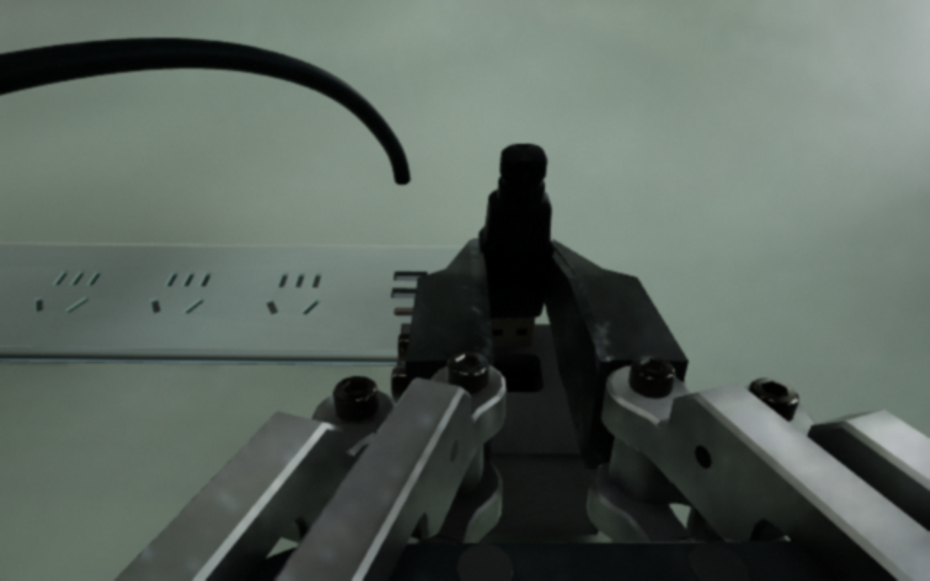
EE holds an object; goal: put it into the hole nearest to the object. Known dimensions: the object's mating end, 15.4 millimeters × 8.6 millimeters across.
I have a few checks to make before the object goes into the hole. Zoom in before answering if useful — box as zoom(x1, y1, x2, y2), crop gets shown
zoom(320, 150, 640, 470)
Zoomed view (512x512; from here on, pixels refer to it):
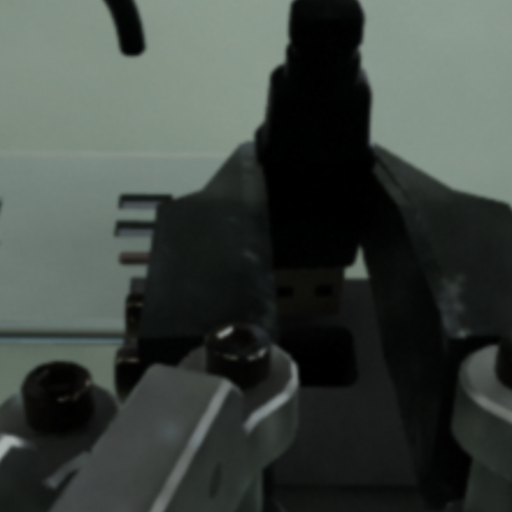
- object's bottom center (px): (300, 304)
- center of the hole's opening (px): (294, 355)
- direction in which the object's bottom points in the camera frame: [-0.01, 0.71, 0.70]
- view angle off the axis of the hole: 37.8°
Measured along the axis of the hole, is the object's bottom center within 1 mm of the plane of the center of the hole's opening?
yes
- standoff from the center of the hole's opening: 0 mm
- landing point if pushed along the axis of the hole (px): (300, 305)
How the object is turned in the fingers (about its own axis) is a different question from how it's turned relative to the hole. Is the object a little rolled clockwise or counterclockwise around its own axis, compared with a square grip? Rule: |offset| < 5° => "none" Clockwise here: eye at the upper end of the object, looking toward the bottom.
none
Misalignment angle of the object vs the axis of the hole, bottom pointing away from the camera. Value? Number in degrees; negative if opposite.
+0.4
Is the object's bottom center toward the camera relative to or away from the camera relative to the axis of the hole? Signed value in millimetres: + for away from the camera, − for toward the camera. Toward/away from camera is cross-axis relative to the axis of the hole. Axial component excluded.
+10
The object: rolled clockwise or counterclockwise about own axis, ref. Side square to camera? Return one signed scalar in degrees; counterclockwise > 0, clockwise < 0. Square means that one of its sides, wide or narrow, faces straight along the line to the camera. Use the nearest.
+9.8
